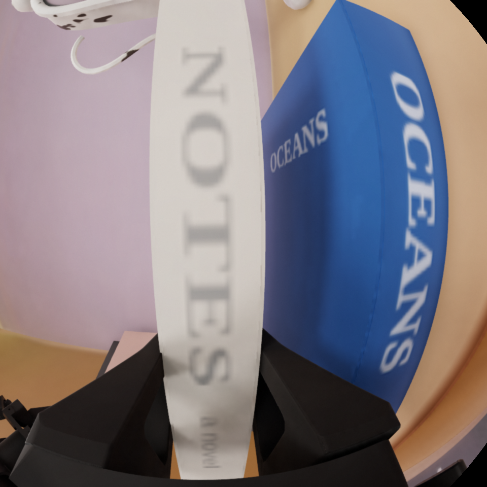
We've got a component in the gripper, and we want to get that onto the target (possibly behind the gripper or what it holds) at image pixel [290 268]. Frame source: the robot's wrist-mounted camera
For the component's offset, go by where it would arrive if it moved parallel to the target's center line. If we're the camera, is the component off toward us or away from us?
away from us
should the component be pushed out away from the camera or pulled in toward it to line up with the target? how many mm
pulled in toward the camera, 7 mm
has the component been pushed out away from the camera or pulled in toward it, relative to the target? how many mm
pushed out away from the camera, 7 mm
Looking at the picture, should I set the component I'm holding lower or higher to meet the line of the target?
lower
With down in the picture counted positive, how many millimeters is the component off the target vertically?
-3 mm
